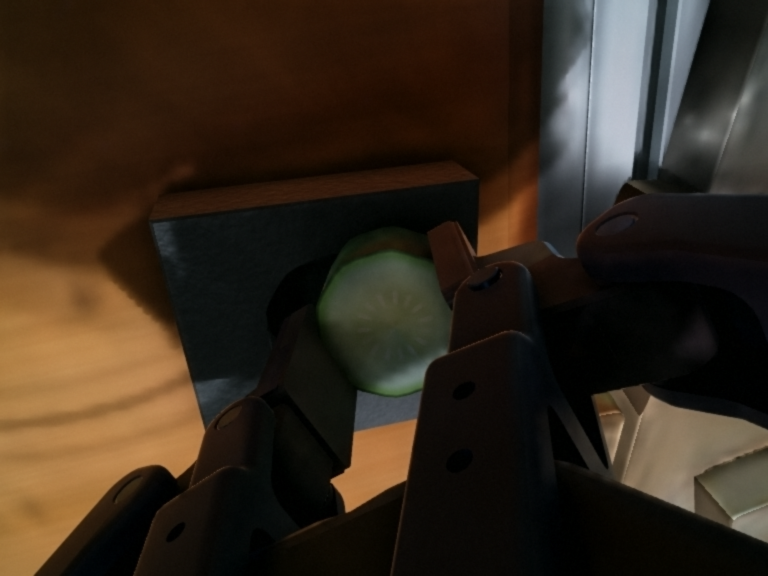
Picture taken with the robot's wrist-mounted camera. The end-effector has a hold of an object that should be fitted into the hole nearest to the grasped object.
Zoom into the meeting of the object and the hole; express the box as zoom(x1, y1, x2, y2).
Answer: zoom(250, 70, 610, 430)
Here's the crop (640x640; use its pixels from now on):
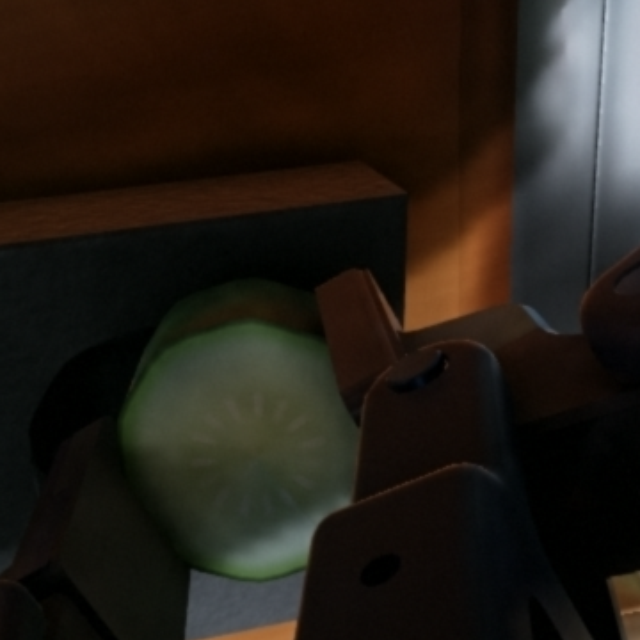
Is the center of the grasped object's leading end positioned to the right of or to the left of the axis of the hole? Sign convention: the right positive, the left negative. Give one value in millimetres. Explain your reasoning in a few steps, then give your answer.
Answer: Leading end at (257, 399), hole at (160, 448)
Gap along the axis ≈ 6.7 mm
Pushed straight in, it lands at (246, 379)
Its miss has a component of 106.2 px to the right
Scale that way ≈ 6.63 px/mm
Offset = 106.2 / 6.63 = 16.0 mm
=> 16.0
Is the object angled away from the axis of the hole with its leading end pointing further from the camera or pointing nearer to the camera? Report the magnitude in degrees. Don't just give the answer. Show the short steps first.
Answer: Leading end at (257, 399)
10 mm back along its center line: (257, 426)
If it were straight, that would be at (276, 433)
The difference has a component of 12.5 px nearer to the camera
At about 6.24 px/mm, that's 12.5 / 6.24 = 2.0 mm
Its tail end leans asin(2.0 / 10) = 12° that way, so its leading end points further from the camera
=> further, 12°
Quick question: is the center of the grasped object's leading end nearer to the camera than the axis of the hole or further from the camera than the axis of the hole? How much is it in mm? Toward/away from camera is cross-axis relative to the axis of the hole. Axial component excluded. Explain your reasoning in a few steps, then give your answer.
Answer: Leading end at (257, 399), hole at (160, 448)
Gap along the axis ≈ 6.7 mm
Pushed straight in, it lands at (246, 379)
Its miss has a component of 27.8 px nearer to the camera
Scale that way ≈ 5.7 px/mm
Offset = 27.8 / 5.7 = 4.9 mm
=> nearer, 4.9 mm
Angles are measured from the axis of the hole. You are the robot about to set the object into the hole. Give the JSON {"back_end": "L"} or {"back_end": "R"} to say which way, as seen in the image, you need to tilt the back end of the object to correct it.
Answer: {"back_end": "R"}
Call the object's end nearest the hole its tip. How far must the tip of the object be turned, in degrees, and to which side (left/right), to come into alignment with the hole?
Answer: 12 degrees, left
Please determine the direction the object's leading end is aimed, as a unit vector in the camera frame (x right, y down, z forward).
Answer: [0.03, -0.35, 0.94]
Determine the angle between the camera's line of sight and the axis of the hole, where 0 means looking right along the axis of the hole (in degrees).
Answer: 32°
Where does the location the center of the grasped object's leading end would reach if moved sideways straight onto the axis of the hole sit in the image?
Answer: (168, 470)
